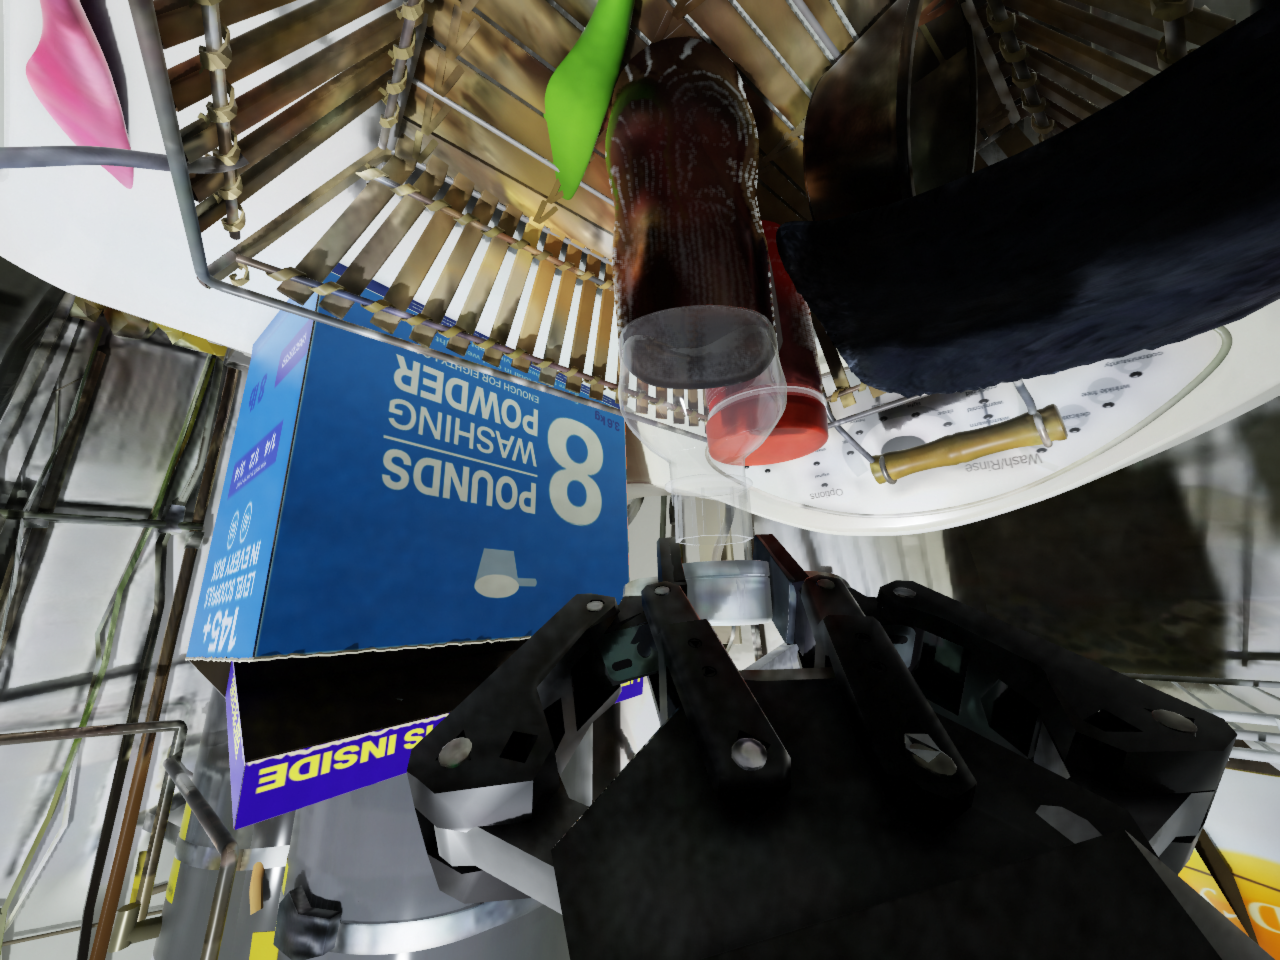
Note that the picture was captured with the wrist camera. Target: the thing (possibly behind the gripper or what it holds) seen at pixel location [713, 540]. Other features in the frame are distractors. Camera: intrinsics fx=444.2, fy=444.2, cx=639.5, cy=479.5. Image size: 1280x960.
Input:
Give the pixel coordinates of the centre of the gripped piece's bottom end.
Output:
[721, 563]

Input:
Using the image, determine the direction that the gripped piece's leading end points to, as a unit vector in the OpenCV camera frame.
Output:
[-0.02, -0.97, 0.26]

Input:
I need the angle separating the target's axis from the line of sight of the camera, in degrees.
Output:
82

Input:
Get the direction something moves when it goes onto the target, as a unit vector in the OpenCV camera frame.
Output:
[-0.02, -0.96, 0.27]

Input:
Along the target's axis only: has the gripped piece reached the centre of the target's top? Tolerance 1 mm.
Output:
no

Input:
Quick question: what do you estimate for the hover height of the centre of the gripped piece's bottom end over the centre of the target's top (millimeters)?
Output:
7.6

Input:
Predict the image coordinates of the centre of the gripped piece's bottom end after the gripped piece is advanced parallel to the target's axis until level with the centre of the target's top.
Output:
[720, 541]

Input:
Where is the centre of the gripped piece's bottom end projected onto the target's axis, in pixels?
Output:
[714, 563]

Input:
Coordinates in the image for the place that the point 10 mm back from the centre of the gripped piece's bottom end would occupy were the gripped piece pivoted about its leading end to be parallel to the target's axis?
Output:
[723, 593]

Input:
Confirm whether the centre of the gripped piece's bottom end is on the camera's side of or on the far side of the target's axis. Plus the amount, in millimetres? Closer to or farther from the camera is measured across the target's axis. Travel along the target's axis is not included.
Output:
Can't tell exactly from this view: somewhere between 0.0 mm and 10.0 mm to the far side. A closer look or another angle would help.

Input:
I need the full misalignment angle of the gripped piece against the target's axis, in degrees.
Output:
1
